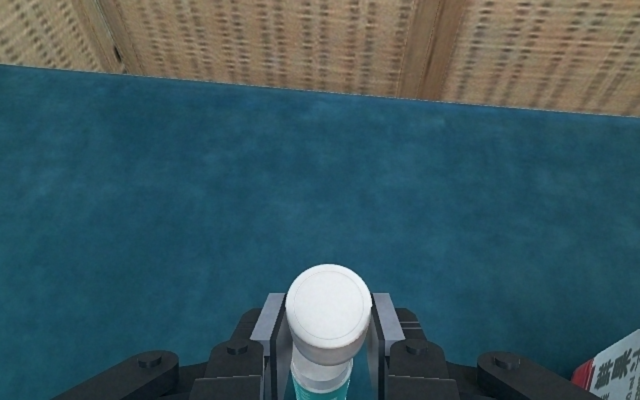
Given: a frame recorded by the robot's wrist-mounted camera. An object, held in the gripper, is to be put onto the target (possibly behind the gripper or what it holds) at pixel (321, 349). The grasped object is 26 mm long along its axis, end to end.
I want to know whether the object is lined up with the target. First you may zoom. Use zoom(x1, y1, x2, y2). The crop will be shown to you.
zoom(250, 240, 410, 400)
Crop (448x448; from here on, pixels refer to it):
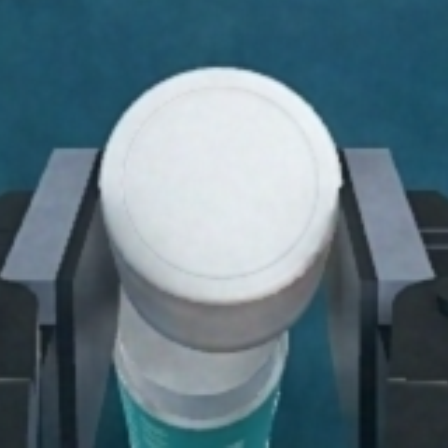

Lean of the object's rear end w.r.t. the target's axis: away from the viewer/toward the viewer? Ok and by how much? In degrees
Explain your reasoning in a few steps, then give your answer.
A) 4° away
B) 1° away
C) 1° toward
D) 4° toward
Lower end at x=220, y=244
20 mm back along its center line: x=220, y=196
If it were straight, that would be at x=221, y=183
The difference has a component of 12.1 px toward the viewer
At about 8.97 px/mm, that's 12.1 / 8.97 = 1.3 mm
Its rear end leans asin(1.3 / 20) = 4° that way, so its lower end points away from the viewer
Answer: D

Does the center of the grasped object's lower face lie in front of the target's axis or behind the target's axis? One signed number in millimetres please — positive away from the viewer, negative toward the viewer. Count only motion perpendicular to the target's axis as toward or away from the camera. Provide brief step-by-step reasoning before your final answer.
Lower end at x=220, y=244, target at x=199, y=307
Gap along the axis ≈ 17.9 mm
Pushed straight on, it lands at x=219, y=289
Its miss has a component of 18.5 px away from the viewer
Scale that way ≈ 7.71 px/mm
Offset = 18.5 / 7.71 = 2.4 mm
Answer: 2.4

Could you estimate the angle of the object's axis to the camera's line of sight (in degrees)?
14°

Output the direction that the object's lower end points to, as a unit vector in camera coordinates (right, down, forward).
[0.02, 0.49, 0.87]

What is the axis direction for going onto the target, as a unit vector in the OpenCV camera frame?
[0.01, 0.55, 0.84]

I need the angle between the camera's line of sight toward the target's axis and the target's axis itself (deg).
16°

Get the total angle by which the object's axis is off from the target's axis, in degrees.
4°
